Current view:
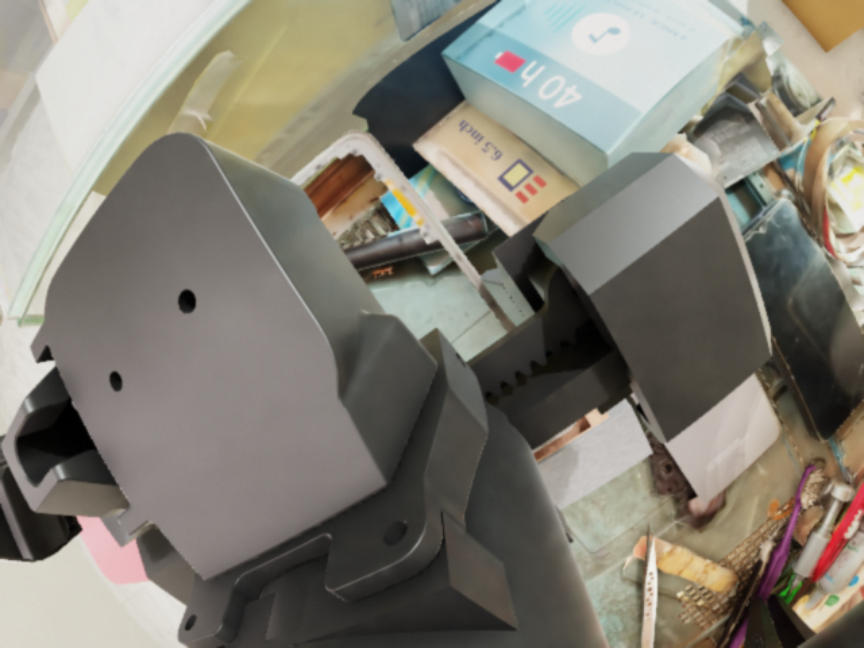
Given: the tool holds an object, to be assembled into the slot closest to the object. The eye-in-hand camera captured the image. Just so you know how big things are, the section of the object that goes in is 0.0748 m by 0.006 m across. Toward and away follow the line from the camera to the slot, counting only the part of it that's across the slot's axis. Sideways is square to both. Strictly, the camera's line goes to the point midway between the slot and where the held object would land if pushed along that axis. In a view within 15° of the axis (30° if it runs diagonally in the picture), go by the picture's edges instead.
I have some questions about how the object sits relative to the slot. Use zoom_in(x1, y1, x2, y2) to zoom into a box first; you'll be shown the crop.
zoom_in(270, 200, 660, 590)
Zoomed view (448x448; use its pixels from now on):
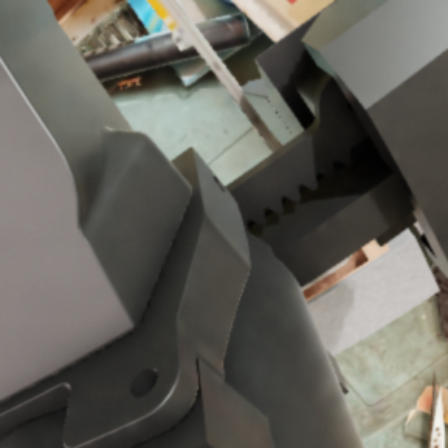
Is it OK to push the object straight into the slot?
Not yet. Tilt the object's back end 4 deg towards the camera, pivoting on its leading end. Then push it straight in.
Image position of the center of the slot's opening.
x=285, y=301
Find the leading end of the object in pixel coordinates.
x=282, y=298
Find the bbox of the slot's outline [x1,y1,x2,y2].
[208, 245, 369, 351]
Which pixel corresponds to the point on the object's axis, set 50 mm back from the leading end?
x=216, y=222
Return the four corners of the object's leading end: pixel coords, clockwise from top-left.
x=216, y=330, x=348, y=252, x=352, y=260, x=218, y=340
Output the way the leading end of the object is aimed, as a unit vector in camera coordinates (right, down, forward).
[0.60, 0.73, 0.34]
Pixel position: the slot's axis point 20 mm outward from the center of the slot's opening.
x=263, y=274
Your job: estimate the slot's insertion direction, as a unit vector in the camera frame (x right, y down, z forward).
[0.57, 0.72, 0.39]
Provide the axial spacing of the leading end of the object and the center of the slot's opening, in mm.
2.4 mm
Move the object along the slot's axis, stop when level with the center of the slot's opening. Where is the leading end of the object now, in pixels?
x=284, y=301
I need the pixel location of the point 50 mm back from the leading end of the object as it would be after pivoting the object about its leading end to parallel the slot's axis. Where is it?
x=220, y=225
